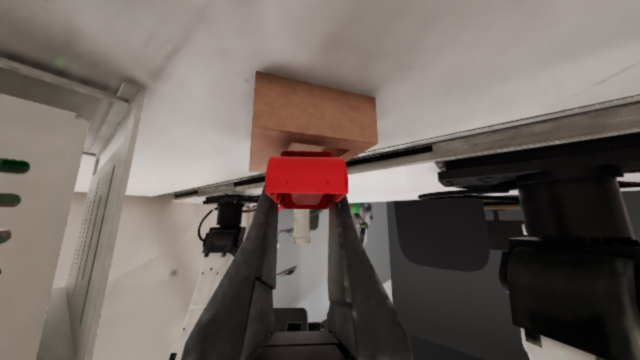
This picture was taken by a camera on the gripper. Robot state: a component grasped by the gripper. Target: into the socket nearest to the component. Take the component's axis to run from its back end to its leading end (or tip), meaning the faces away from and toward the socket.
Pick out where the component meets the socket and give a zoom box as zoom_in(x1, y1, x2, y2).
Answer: zoom_in(210, 0, 470, 260)
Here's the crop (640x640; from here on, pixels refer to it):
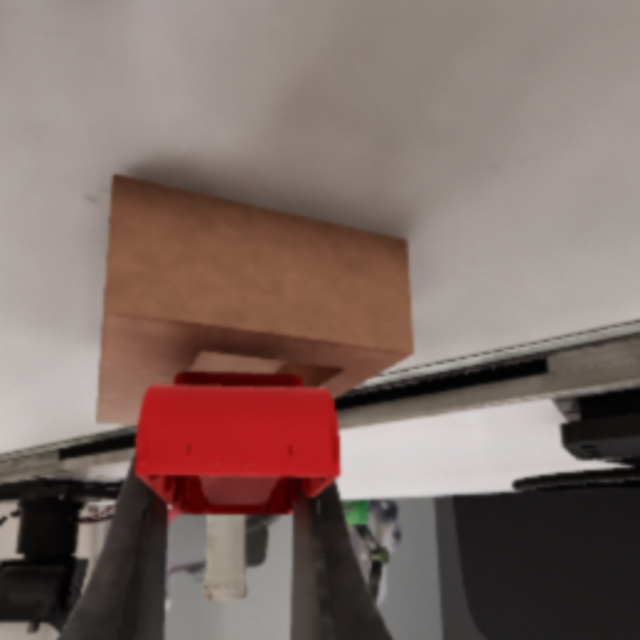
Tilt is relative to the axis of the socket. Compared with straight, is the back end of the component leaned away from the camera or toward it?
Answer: Toward the camera
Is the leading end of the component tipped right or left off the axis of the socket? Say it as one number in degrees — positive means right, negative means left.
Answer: 0
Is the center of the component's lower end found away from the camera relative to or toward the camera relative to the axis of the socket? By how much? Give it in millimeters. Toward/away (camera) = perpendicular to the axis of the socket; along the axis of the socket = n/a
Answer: Hard to tell from this view: probably between 31 mm toward and 20 mm toward. I'd look again from closer, or from another side.
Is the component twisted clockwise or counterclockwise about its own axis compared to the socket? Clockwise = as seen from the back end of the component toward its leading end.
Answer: counterclockwise
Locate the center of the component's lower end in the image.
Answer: (238, 393)
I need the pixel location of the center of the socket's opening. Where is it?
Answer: (238, 396)
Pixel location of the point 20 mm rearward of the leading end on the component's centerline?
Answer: (237, 482)
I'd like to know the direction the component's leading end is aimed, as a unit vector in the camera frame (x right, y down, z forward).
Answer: [-0.01, -0.97, 0.23]
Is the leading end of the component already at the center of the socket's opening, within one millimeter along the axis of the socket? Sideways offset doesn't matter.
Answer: no
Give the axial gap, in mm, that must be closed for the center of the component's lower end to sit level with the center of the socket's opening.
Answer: 7 mm
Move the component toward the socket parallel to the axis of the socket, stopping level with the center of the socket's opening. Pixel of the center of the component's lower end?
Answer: (239, 363)
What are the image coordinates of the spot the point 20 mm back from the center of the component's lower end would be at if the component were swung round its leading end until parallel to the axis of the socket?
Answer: (238, 482)
